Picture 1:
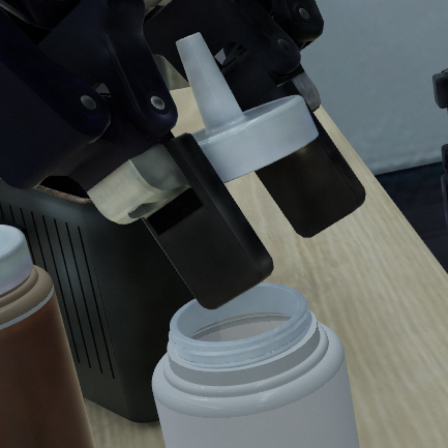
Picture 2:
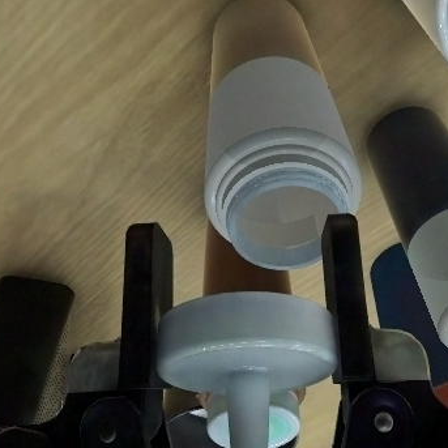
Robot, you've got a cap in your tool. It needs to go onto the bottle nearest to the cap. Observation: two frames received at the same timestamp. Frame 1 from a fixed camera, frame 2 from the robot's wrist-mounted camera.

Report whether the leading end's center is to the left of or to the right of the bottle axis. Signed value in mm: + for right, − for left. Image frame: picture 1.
8.0
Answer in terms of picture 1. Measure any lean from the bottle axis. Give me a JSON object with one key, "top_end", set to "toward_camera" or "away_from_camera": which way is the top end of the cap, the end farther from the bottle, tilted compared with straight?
{"top_end": "away_from_camera"}
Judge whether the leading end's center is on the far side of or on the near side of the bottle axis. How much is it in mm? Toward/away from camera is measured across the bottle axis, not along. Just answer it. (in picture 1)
10.3 mm to the far side
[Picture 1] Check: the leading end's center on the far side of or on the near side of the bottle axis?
far side
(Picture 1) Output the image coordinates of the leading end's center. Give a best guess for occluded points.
(243, 165)
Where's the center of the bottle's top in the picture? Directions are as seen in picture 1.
(237, 312)
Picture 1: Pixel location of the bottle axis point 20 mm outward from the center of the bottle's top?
(223, 237)
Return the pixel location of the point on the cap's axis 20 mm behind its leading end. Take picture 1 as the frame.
(210, 89)
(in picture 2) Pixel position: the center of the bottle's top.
(288, 229)
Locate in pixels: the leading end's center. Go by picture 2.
(246, 327)
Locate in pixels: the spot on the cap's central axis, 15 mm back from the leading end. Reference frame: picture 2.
(248, 394)
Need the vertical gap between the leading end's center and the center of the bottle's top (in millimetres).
33.5
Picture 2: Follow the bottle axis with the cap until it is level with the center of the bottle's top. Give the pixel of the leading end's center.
(242, 231)
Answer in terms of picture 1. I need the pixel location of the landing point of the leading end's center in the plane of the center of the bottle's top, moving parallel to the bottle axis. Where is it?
(266, 289)
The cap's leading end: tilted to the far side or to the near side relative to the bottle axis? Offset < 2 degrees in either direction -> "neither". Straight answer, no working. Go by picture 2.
near side
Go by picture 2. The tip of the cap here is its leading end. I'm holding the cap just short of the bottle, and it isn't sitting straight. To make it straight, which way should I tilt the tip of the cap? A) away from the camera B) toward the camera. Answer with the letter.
A
